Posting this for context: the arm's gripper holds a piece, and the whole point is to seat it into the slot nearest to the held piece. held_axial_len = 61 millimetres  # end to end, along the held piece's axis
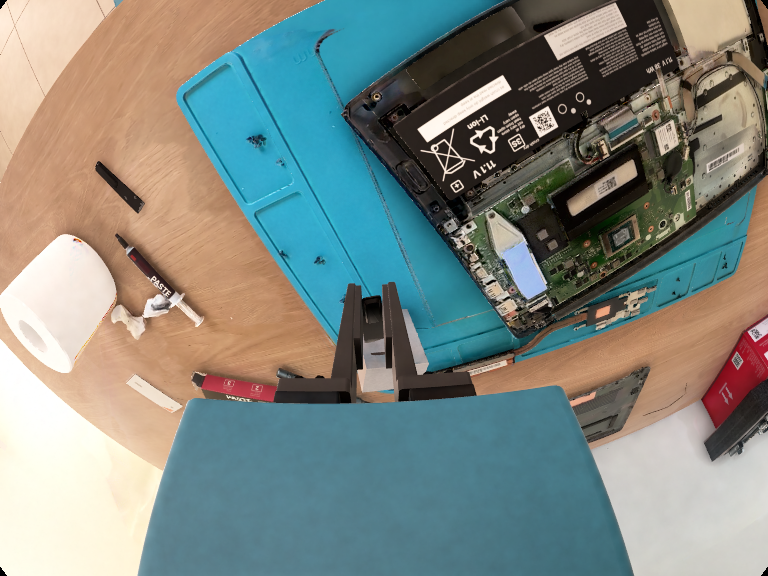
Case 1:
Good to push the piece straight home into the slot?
No. Swing the piece's rear end 5 degrees right and 22 degrees away from the camera, pivoting on its leading end. Move the piece 6.5 mm right and 1.6 mm away from the camera. Then slide it straight in.
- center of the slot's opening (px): (381, 353)
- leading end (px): (374, 340)
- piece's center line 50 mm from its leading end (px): (372, 307)
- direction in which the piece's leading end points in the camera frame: [0.00, 0.51, 0.86]
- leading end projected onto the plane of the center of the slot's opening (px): (372, 353)
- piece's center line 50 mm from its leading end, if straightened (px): (385, 284)
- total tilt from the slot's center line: 22 degrees
